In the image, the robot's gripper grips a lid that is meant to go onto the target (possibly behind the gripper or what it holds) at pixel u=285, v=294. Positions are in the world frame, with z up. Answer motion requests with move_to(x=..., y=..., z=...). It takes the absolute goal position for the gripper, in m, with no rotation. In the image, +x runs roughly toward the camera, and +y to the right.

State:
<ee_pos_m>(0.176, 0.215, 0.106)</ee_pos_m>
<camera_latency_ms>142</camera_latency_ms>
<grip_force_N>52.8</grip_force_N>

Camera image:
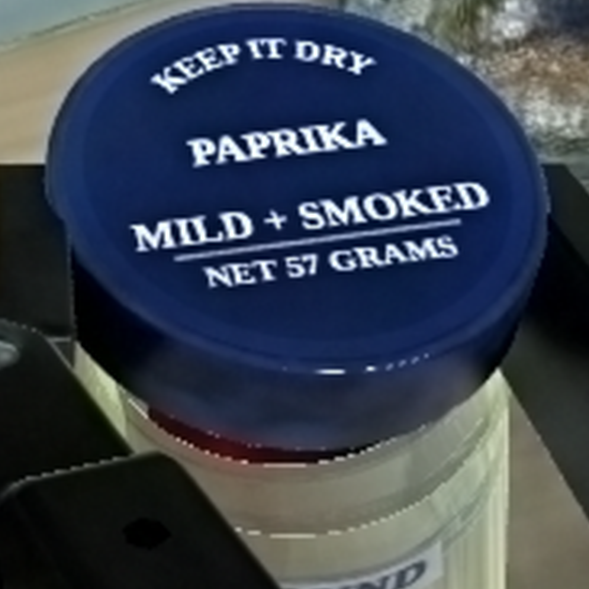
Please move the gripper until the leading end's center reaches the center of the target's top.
move_to(x=0.177, y=0.215, z=0.098)

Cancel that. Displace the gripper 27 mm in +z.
move_to(x=0.176, y=0.215, z=0.133)
